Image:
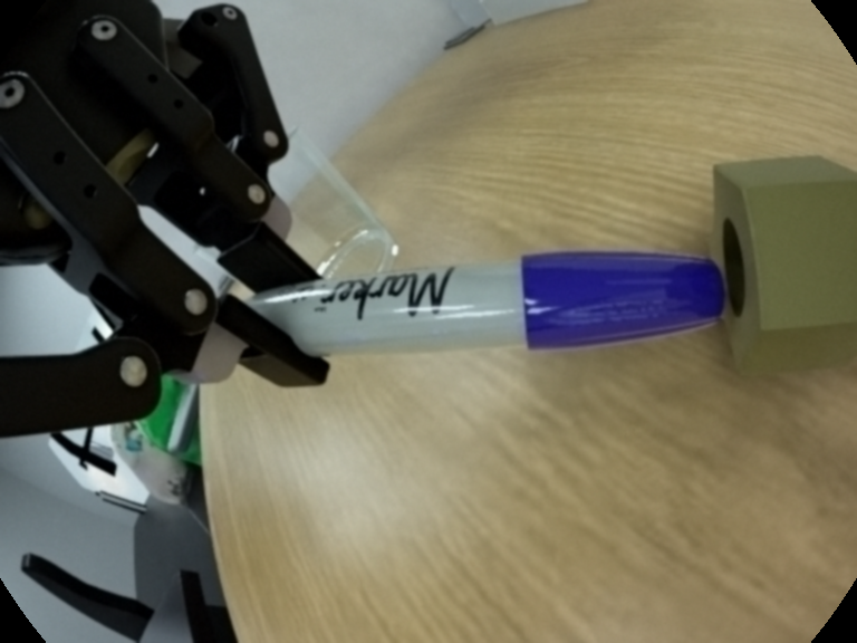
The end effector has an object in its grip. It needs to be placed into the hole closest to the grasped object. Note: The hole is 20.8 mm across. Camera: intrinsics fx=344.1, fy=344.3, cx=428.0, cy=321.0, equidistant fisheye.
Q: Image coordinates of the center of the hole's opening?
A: (733, 267)
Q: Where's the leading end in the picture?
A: (709, 291)
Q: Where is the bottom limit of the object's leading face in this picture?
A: (710, 325)
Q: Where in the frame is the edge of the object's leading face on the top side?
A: (706, 257)
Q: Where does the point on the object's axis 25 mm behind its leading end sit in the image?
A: (611, 297)
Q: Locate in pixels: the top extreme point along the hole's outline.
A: (725, 217)
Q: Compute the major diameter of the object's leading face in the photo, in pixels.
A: 69
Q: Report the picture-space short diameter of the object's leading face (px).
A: 30
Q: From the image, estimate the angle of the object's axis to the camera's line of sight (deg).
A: 60.7
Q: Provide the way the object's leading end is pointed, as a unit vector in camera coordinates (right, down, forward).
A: [0.95, -0.06, -0.30]
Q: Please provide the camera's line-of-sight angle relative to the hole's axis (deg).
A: 77.5
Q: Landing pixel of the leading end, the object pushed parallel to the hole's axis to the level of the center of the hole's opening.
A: (729, 289)
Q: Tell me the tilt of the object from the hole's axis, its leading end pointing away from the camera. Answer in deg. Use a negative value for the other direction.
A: 21.1
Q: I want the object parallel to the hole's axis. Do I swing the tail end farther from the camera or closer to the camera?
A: Farther
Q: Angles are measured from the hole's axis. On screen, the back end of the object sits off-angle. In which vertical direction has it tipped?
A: Up
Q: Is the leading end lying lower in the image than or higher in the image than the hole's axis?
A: Lower
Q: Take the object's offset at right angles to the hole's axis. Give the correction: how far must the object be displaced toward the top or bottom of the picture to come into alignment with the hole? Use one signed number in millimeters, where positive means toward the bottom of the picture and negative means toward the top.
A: -4.6 mm
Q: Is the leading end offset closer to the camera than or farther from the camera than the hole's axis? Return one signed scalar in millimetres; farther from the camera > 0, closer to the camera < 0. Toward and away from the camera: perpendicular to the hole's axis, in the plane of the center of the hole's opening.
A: 7.2
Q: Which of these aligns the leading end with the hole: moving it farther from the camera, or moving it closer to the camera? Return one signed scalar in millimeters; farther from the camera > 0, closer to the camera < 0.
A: -7.2
